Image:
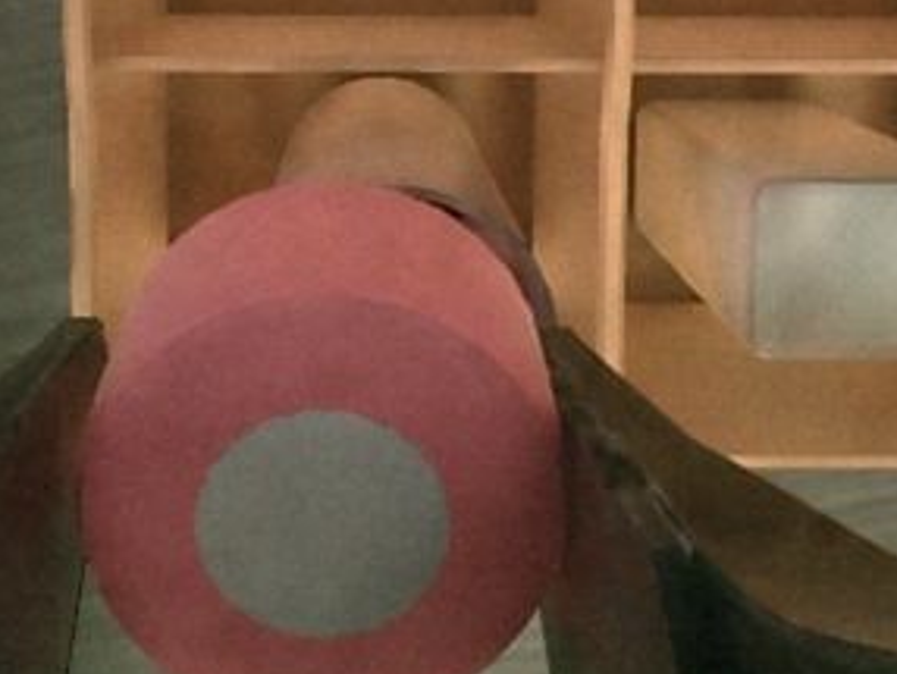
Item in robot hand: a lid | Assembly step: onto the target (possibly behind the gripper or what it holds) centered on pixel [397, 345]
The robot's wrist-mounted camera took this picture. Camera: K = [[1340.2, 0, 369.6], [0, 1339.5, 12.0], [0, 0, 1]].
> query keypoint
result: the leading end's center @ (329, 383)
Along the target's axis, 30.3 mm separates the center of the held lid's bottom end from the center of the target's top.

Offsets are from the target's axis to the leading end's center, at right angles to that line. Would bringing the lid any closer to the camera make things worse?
Yes
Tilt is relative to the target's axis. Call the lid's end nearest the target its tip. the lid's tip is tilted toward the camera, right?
yes
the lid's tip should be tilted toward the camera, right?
no
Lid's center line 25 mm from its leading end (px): (322, 526)
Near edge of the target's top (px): (393, 183)
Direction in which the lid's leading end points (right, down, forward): [-0.01, -0.22, 0.98]
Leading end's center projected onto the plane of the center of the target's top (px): (334, 299)
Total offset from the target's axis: 9.9 mm
